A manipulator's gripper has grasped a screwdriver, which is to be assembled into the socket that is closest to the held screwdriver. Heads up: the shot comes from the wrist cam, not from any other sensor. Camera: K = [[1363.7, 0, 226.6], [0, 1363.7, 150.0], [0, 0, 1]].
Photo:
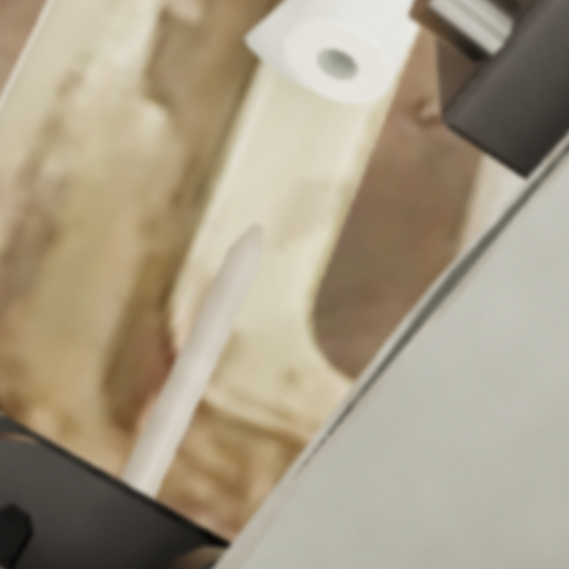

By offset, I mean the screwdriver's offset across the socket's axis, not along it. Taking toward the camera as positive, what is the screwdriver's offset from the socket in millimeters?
-3 mm
